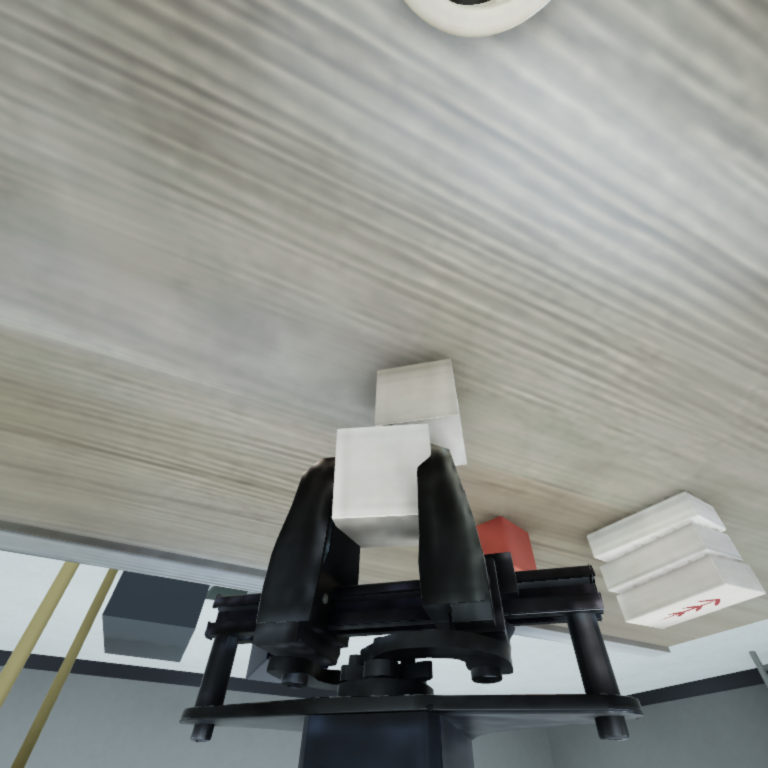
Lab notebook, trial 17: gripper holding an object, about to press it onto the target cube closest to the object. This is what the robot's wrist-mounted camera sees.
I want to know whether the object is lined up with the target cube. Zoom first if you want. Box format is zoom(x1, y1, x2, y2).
zoom(240, 300, 540, 600)
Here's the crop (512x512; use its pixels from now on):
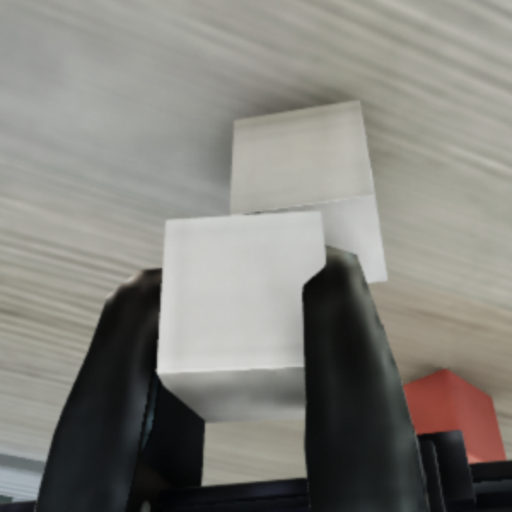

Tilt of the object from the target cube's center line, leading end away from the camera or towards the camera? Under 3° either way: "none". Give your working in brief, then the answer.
If it were straight, the object would be seen about 53° from end-on
It's seen about 62° from end-on
Its tail end leans 62 - 53 = 9° away from the camera, so its leading end points towards the camera
=> Towards

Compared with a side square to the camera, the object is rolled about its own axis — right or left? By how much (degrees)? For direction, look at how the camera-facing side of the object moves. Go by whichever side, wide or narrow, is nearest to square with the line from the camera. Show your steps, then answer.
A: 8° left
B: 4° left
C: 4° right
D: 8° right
Across its leading end, its midline runs from (177, 255) to (321, 247)
Square to the camera, that would run from (177, 253) to (321, 250)
So it's rolled about 4° left
=> B

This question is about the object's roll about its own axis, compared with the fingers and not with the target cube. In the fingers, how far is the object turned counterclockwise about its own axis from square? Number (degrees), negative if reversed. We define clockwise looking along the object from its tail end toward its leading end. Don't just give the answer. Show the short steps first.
Across its leading end, its midline runs from (177, 255) to (321, 247)
Square in the fingers, that would run from (181, 262) to (319, 240)
So it's rolled about 12° clockwise
=> -12

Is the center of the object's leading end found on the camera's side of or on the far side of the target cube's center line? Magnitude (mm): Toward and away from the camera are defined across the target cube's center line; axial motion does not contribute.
Camera's side, 5.8 mm

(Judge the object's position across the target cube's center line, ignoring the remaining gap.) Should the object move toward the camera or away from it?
away

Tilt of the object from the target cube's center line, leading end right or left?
Left

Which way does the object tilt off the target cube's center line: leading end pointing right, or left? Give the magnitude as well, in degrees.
Left, 2°

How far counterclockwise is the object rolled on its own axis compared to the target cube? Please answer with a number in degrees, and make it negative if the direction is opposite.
-8

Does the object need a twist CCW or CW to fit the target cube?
It needs an 8° twist CCW.
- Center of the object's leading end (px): (249, 251)
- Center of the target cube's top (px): (312, 250)
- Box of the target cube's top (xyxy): [228, 195, 388, 296]
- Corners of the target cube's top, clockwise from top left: (228, 215), (374, 195), (388, 281), (259, 296)
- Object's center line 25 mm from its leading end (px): (252, 377)
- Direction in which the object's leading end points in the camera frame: [-0.02, -0.80, 0.60]
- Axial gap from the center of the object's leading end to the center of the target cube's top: 4.5 mm
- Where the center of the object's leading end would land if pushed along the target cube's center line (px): (249, 233)
